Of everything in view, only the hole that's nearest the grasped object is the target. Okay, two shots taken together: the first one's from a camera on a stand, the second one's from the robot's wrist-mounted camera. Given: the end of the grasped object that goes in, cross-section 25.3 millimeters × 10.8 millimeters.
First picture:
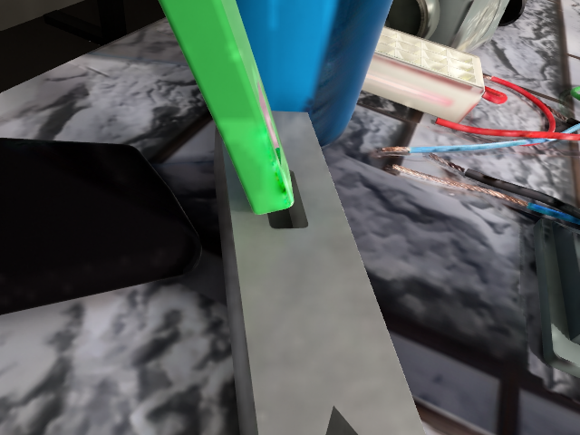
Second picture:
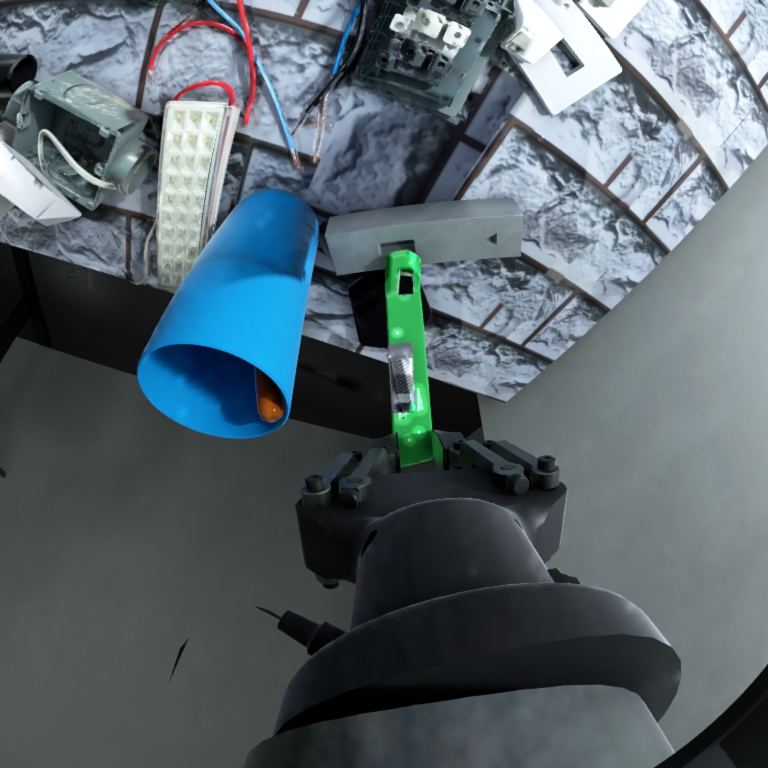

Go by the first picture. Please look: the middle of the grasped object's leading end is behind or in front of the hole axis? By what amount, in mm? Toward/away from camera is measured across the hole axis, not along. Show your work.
The first picture: leading end at (276, 198), hole at (282, 197)
The second picture: leading end at (402, 252), hole at (396, 248)
Let g be the gap along the axis, d the offset away from the first picture's camera, and s the offset to the right in the first picture
s ≈ -1.6 mm
In the first picture it looks -0.8 mm out along the axis: 0.73 g + 0.68 d + 0.01 s = -0.8
In the second picture it looks 3.6 mm across the axis (right is positive): -0.98 d + 0.22 s = 3.6
Solving: g = 2.7 mm, d = -4.0 mm
So: In front, 4.0 mm
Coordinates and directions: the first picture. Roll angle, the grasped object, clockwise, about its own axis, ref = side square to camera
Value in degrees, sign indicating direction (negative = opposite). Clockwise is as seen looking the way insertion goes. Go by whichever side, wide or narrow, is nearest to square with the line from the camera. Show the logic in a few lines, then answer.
Across its leading end, its midline runs from (260, 202) to (293, 194)
Square to the camera, that would run from (260, 204) to (293, 192)
So it's rolled about 11° clockwise
So: 11
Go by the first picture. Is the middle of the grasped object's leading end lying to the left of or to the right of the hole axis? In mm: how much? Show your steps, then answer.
Leading end at (276, 198), hole at (282, 197)
Gap along the axis ≈ 2.6 mm
Pushed straight in, it lands at (275, 204)
Its miss has a component of 5.2 px to the left
Scale that way ≈ 3.18 px/mm
Offset = 5.2 / 3.18 = 1.6 mm
So: Left, 1.6 mm
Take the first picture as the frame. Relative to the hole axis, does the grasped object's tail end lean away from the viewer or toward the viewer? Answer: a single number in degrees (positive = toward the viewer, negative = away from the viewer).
5
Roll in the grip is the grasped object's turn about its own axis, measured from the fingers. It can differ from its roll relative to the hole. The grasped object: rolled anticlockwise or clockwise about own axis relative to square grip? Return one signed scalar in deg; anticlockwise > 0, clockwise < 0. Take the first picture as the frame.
1
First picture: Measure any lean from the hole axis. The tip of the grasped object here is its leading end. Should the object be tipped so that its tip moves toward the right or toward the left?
Its tip should move toward the left.
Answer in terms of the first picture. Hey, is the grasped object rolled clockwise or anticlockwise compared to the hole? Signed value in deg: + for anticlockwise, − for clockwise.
-6
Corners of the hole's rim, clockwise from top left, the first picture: (258, 169), (293, 169), (309, 227), (270, 229)
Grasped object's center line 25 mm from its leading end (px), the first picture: (252, 134)
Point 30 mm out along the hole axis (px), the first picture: (299, 117)
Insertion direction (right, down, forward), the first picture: [-0.17, 0.68, 0.72]
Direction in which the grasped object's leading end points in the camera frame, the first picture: [0.24, 0.65, 0.73]
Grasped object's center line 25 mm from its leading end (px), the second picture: (403, 282)
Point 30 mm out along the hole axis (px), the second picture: (398, 271)
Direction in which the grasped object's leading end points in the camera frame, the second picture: [-0.02, -0.97, 0.24]
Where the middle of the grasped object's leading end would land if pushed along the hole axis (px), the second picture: (401, 250)
